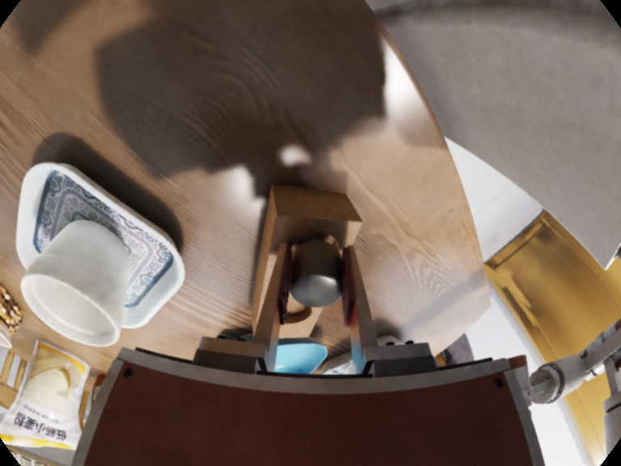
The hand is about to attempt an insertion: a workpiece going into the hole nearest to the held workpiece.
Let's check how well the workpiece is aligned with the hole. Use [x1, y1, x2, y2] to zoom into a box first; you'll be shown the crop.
[260, 190, 370, 300]
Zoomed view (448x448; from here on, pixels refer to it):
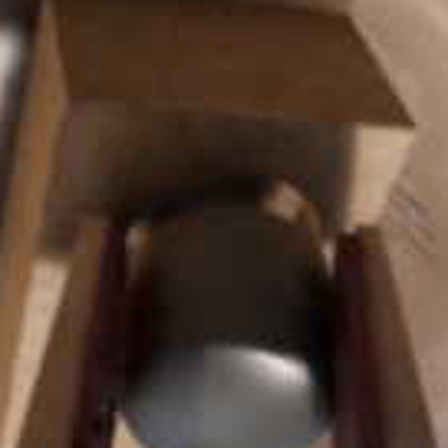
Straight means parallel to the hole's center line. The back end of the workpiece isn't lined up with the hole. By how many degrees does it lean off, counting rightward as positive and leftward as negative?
-12°
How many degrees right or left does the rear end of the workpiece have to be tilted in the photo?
12° right.
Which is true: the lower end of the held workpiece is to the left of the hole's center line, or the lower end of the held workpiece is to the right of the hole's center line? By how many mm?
0 mm
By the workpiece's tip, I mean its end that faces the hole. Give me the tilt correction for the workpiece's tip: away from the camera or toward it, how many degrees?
Toward the camera, 5°
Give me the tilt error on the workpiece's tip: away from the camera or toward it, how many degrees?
Away from the camera, 5°
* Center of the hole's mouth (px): [221, 253]
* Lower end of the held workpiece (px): [230, 284]
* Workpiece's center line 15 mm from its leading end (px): [228, 354]
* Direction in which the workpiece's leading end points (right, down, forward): [0.03, -0.60, 0.80]
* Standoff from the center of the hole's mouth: 7 mm
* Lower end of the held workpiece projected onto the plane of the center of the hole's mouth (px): [220, 252]
